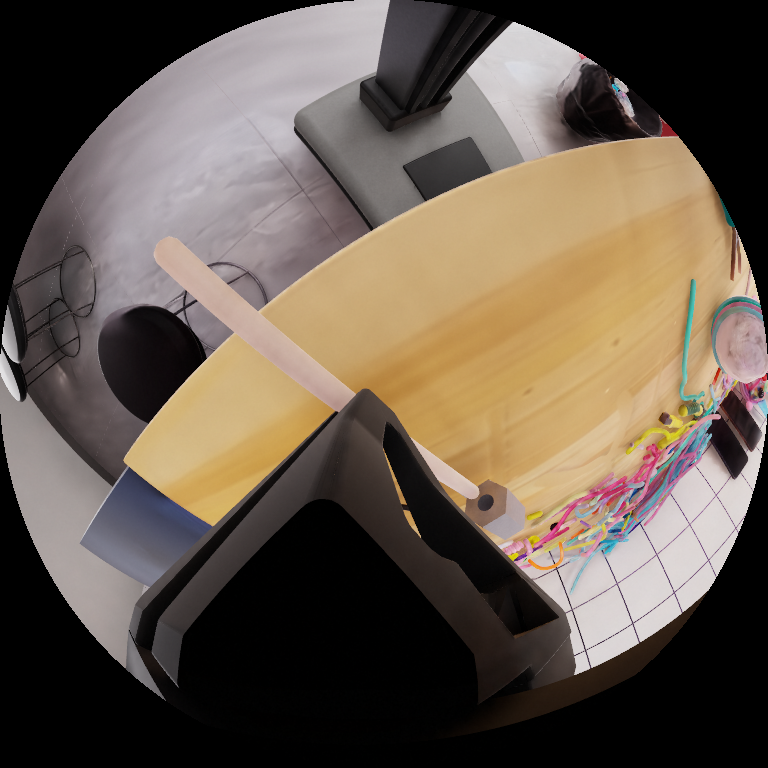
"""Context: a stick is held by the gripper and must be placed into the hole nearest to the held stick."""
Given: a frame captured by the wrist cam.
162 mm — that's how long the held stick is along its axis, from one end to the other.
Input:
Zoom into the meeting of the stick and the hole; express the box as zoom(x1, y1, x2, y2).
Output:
zoom(430, 440, 530, 540)
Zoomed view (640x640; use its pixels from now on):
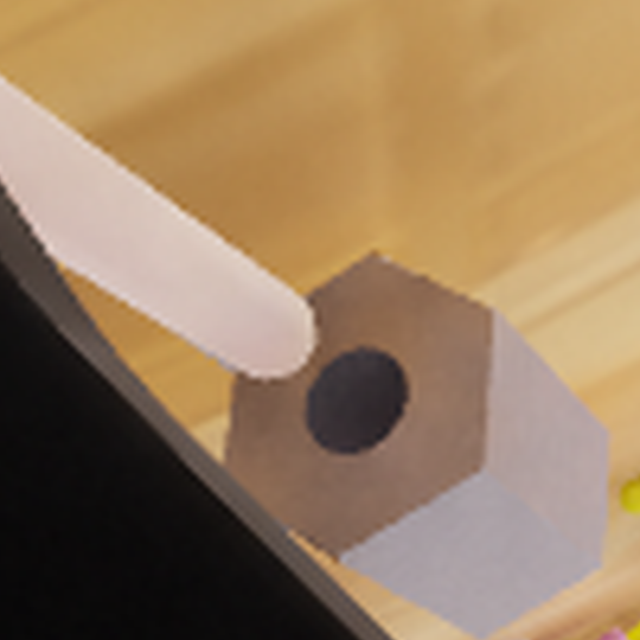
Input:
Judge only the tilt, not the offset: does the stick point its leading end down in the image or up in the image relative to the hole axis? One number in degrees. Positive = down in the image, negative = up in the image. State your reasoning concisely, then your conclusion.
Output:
Leading end at (286, 344)
30 mm back along its center line: (126, 234)
If it were straight, that would be at (117, 208)
The difference has a component of 26.5 px down in the image
At about 11.84 px/mm, that's 26.5 / 11.84 = 2.2 mm
Its tail end leans asin(2.2 / 30) = 4° that way, so its leading end points up in the image
Answer: -4
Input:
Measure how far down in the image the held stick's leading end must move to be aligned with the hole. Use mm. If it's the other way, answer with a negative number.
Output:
5.7
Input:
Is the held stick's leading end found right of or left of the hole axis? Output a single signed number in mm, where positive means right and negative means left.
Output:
-3.6
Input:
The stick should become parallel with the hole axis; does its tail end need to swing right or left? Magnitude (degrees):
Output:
left, 1°
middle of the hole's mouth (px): (355, 400)
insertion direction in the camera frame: [0.64, 0.61, 0.47]
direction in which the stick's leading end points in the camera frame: [0.63, 0.57, 0.53]
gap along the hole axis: 3.9 mm
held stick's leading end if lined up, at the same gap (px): (338, 387)
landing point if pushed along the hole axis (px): (304, 358)
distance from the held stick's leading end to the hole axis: 6.7 mm
